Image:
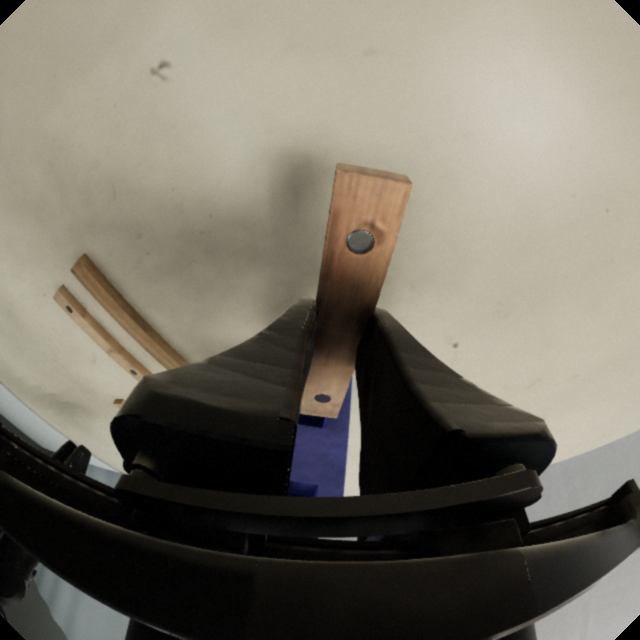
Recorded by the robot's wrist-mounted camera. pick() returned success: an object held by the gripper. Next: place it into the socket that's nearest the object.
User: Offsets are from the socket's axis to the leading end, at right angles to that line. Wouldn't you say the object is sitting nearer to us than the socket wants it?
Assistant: No
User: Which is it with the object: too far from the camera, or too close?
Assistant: Too far from the camera, 2.1 mm.
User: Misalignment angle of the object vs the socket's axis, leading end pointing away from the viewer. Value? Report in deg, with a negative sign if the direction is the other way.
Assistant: 0.2
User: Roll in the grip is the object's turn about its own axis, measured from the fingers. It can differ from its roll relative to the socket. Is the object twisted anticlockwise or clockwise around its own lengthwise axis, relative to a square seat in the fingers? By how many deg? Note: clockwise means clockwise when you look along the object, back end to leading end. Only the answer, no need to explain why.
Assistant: 0.1° clockwise
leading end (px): (318, 409)
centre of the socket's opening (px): (302, 413)
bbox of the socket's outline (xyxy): [276, 397, 328, 428]
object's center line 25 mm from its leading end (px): (325, 381)
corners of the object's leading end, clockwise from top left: (301, 401), (337, 405), (336, 418), (299, 414)
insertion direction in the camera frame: [-0.11, 0.72, 0.69]
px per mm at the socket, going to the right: 2.1
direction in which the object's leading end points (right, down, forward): [-0.12, 0.71, 0.69]
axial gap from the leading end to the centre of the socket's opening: 2.1 mm
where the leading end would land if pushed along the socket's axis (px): (318, 412)
